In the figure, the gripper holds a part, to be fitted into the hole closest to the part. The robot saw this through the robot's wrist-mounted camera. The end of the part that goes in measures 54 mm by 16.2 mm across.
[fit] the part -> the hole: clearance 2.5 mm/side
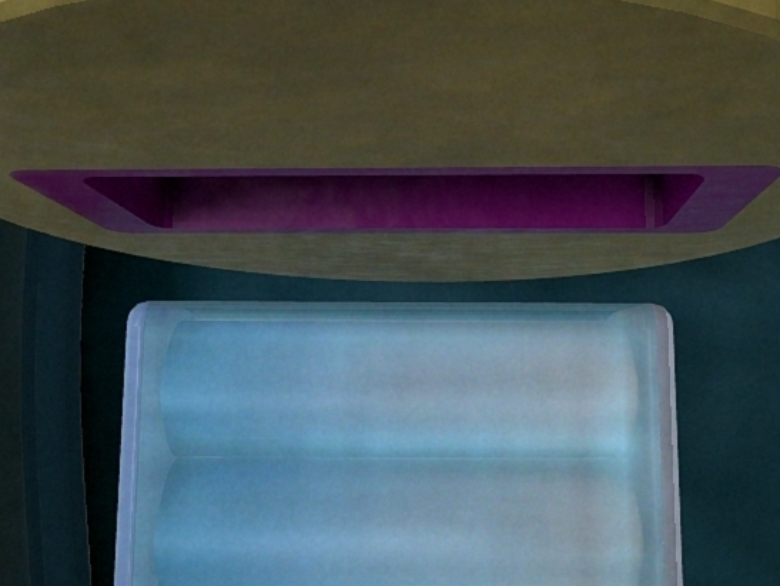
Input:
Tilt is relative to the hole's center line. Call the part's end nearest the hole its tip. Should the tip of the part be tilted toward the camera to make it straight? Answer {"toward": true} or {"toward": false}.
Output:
{"toward": false}

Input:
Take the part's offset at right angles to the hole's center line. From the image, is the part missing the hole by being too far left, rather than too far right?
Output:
No

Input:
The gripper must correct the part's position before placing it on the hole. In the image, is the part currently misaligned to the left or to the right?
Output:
To the right

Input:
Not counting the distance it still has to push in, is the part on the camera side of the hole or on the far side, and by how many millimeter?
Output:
On the far side, 4.3 mm.

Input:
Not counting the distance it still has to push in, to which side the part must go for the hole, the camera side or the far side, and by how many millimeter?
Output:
To the camera side, 4.3 mm.
